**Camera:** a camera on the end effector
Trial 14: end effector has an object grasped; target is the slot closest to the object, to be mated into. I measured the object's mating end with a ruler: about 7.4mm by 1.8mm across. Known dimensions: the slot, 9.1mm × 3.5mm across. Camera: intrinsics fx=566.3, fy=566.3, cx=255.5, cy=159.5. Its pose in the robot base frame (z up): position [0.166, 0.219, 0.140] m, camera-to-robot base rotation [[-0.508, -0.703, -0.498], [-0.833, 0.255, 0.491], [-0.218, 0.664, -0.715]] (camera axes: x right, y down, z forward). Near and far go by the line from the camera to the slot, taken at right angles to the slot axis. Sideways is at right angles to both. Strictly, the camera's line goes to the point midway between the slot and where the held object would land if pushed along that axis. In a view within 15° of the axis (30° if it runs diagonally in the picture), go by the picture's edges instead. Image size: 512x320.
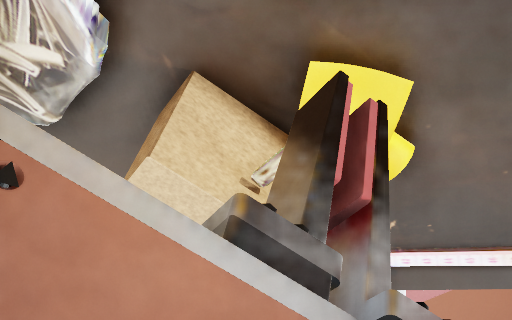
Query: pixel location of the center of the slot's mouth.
[249, 185]
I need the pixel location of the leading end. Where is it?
[255, 182]
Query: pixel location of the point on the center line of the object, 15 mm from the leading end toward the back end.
[278, 164]
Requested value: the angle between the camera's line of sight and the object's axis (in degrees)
43.2 deg
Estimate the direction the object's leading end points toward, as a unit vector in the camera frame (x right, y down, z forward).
[-0.53, 0.46, 0.71]
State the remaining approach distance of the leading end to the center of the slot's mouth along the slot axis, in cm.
0.32 cm
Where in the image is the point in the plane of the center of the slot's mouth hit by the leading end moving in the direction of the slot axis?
[251, 186]
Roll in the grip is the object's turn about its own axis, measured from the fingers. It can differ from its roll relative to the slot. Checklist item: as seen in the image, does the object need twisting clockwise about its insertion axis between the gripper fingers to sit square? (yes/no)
No
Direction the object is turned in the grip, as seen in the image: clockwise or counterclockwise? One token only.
clockwise
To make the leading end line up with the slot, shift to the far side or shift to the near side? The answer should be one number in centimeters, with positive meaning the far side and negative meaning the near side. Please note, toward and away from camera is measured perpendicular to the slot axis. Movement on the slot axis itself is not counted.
-0.02
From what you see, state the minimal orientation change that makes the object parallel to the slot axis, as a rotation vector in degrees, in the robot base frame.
[4, 2, 0]
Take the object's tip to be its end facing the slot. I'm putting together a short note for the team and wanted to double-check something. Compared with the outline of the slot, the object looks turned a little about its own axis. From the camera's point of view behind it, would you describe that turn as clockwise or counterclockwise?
Clockwise
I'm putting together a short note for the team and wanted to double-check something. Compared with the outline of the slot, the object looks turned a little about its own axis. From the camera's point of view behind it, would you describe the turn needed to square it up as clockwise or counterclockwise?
Counterclockwise
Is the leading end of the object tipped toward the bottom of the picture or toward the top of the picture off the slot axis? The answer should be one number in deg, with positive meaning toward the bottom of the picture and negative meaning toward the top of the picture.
-1.9
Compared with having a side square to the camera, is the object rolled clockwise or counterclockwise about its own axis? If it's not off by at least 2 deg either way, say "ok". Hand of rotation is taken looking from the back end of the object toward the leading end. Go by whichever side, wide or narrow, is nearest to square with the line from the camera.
counterclockwise
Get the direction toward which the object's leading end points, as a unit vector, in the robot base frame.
[-0.41, 0.91, -0.08]
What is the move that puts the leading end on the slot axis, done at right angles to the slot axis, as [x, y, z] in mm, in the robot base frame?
[0.6, 0.3, 0.0]
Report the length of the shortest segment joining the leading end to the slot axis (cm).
0.06 cm
